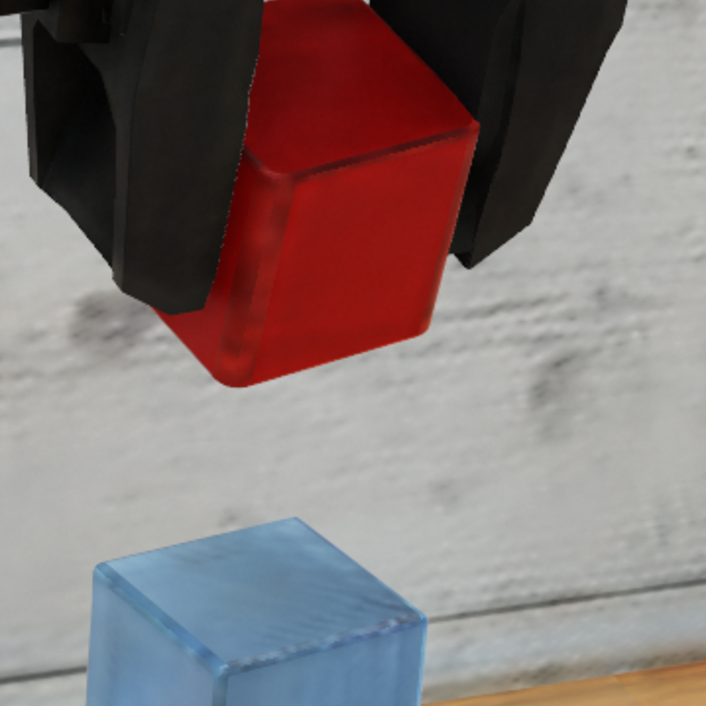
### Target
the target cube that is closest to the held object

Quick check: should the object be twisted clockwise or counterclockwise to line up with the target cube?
clockwise
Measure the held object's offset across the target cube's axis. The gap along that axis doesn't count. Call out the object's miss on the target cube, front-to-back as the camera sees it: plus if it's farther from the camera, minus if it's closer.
+4.3 mm
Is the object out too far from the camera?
Yes
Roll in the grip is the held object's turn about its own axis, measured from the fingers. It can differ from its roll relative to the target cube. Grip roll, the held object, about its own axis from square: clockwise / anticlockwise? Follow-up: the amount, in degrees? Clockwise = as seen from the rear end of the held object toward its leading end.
5.8° anticlockwise
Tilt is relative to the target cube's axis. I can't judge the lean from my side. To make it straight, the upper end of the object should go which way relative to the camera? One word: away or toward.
away
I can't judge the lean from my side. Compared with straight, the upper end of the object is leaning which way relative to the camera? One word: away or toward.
toward
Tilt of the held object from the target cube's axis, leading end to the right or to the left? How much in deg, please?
6.9° left
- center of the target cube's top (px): (260, 587)
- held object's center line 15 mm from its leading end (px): (286, 184)
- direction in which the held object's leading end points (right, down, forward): [-0.21, 0.75, 0.62]
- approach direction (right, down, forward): [-0.09, 0.89, 0.44]
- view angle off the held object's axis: 52.1°
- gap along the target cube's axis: 36.1 mm
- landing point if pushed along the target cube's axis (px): (243, 568)
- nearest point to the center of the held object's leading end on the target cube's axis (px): (281, 305)
